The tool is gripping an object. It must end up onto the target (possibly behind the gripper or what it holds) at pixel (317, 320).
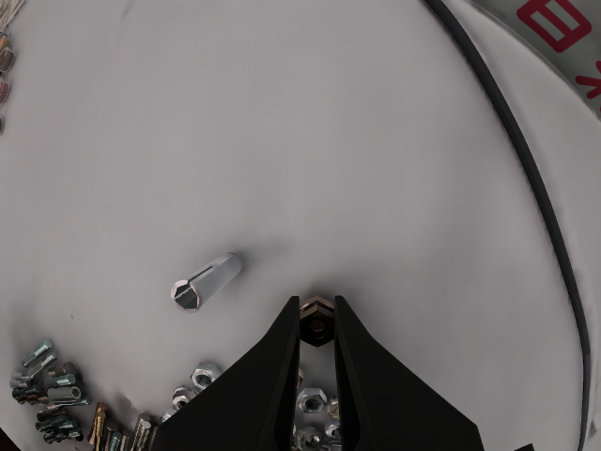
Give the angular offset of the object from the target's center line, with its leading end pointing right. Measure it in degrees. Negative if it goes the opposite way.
0.4
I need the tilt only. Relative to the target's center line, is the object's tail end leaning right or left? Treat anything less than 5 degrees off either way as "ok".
ok
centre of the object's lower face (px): (317, 322)
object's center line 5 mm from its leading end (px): (317, 327)
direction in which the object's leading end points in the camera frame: [0.05, -0.08, 1.00]
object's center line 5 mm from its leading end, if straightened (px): (317, 327)
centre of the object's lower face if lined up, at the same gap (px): (317, 321)
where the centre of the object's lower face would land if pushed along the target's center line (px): (317, 321)
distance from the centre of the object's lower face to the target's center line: 0 mm
